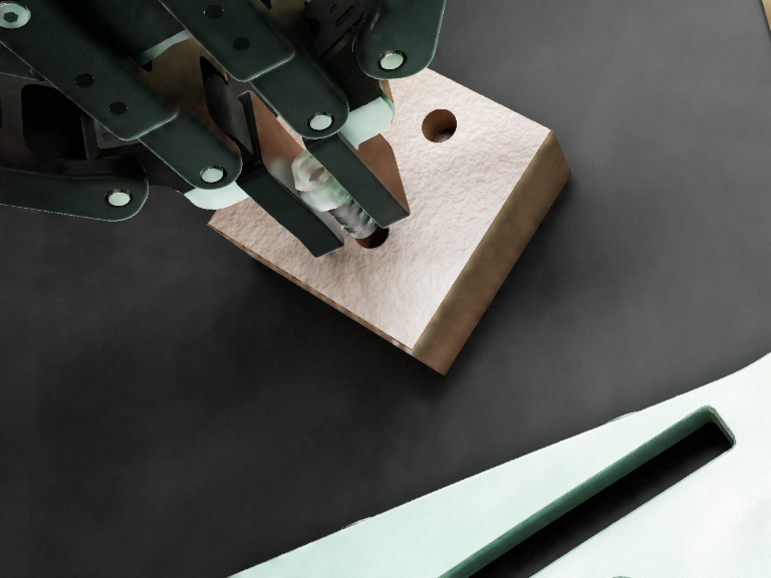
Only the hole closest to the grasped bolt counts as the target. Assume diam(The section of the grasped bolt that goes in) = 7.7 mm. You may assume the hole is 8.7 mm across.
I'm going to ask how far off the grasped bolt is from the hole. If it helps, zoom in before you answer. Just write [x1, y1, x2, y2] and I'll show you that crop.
[260, 140, 420, 300]
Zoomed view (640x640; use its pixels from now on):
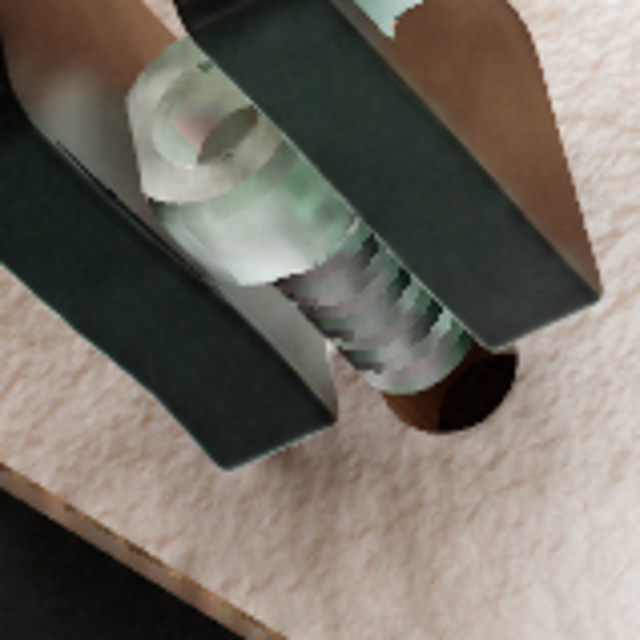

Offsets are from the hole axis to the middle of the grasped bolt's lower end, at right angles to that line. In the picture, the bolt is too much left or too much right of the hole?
Too much right

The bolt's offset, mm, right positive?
1.7 mm

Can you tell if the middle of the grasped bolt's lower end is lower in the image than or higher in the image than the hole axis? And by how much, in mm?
1.9 mm lower

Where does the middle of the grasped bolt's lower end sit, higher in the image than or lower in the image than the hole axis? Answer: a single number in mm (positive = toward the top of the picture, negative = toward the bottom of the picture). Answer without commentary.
-1.9

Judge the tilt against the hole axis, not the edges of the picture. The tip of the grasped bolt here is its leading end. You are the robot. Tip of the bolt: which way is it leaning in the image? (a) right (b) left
a

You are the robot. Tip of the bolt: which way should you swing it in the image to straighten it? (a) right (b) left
b

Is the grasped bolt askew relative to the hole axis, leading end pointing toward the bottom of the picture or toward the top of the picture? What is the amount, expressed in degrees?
11 deg down

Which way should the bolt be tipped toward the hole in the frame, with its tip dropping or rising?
rising
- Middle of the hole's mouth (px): (447, 363)
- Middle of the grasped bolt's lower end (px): (415, 333)
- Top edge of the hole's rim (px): (447, 293)
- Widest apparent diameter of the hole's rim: 149 px
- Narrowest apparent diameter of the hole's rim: 133 px
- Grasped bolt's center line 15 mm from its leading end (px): (293, 203)
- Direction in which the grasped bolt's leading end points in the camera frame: [0.43, 0.42, 0.80]
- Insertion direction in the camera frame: [0.30, 0.26, 0.92]

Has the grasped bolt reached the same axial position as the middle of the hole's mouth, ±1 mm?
No
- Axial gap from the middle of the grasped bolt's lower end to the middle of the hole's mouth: 11.1 mm
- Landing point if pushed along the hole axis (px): (474, 391)
